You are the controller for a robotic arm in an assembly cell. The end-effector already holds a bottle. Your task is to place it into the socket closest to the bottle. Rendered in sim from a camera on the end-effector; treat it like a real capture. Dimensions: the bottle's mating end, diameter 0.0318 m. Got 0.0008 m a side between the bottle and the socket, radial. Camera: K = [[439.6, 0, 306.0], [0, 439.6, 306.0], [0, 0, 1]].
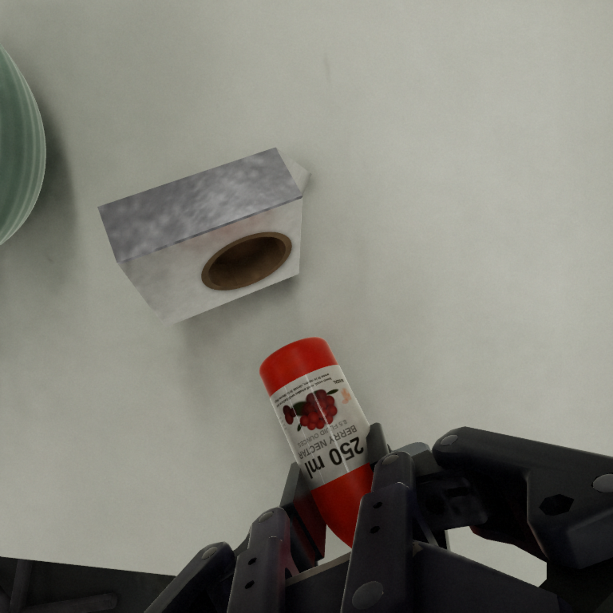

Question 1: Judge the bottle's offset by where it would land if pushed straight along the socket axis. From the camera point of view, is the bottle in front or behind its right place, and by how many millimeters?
Behind, 23.0 mm

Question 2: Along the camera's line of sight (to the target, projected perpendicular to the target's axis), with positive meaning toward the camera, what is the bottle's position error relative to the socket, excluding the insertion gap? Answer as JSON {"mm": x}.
{"mm": -23.0}

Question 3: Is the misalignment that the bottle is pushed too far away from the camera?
Yes
